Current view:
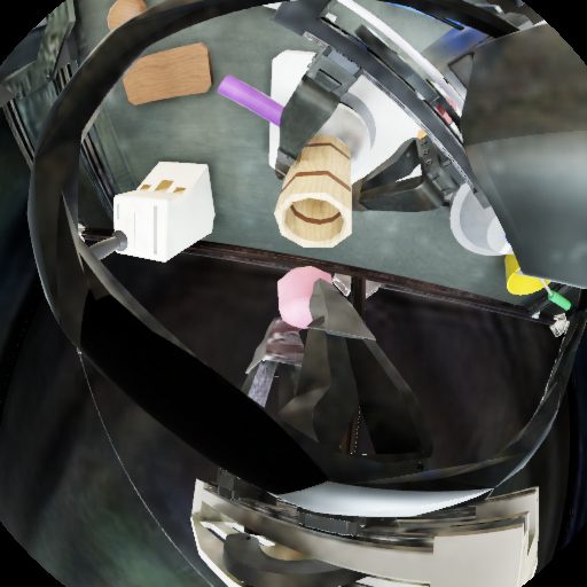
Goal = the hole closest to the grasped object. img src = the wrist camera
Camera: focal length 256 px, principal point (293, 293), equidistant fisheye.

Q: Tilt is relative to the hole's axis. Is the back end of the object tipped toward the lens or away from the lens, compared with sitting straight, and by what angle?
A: Toward the lens, 3.1°
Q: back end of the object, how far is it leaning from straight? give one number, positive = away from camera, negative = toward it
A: -3.1°
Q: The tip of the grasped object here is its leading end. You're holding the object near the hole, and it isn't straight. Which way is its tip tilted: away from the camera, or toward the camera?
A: away
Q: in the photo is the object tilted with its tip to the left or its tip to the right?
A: left
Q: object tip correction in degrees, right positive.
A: 13.0
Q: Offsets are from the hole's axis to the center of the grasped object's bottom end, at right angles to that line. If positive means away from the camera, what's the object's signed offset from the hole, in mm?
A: +12.0 mm
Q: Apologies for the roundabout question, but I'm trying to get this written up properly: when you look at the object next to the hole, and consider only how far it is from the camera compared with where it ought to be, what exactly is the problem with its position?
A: It's too far from the camera
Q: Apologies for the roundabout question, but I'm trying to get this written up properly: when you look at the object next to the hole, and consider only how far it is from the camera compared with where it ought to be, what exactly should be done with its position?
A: Move it closer to the camera
